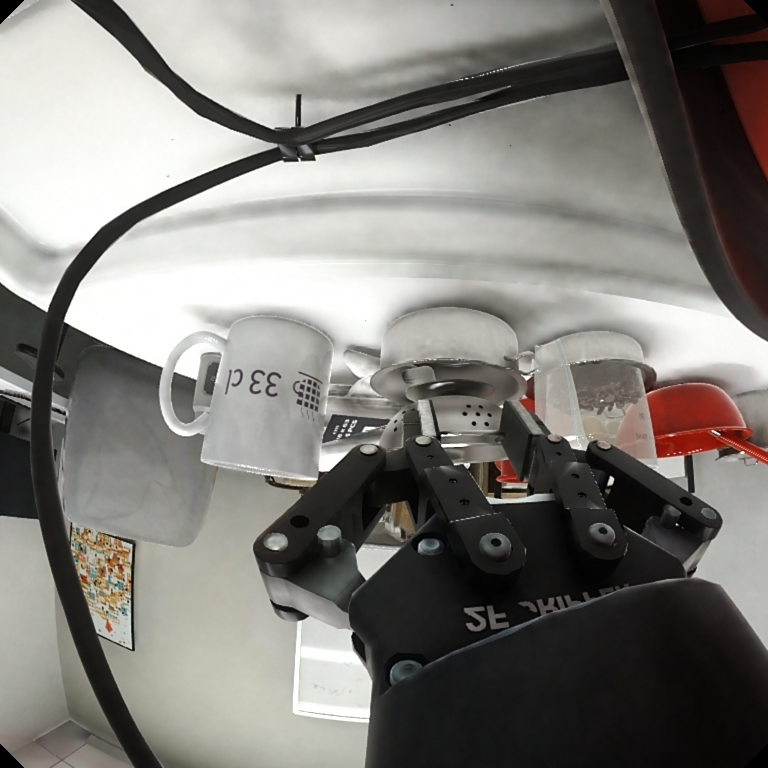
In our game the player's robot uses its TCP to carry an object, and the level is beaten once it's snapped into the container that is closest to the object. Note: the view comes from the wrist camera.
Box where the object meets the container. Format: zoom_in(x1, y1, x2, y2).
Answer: zoom_in(290, 330, 540, 580)
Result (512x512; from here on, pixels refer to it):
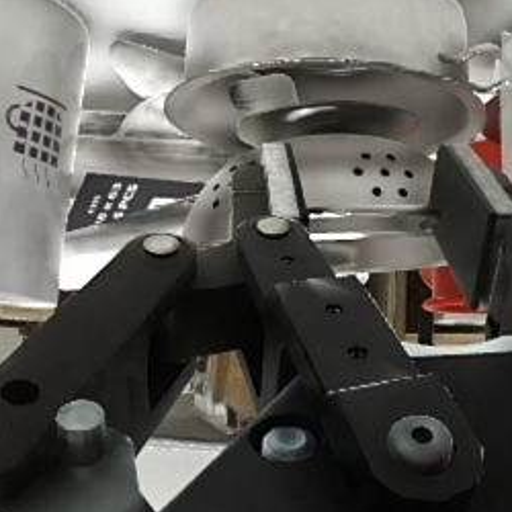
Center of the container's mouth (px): (325, 123)
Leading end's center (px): (327, 128)
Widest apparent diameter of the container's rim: 291 px
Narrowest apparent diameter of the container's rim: 93 px
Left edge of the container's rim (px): (181, 119)
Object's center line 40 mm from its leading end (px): (330, 258)
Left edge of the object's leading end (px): (236, 130)
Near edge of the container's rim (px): (326, 67)
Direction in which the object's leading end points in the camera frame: [0.02, -0.96, 0.30]
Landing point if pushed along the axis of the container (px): (327, 122)
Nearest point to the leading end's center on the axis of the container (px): (325, 129)
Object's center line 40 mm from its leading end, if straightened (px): (322, 258)

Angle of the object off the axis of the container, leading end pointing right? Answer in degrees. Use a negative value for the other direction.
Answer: -3

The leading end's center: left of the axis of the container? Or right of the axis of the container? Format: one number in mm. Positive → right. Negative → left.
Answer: 0.8

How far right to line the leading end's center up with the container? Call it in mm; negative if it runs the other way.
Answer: -0.8
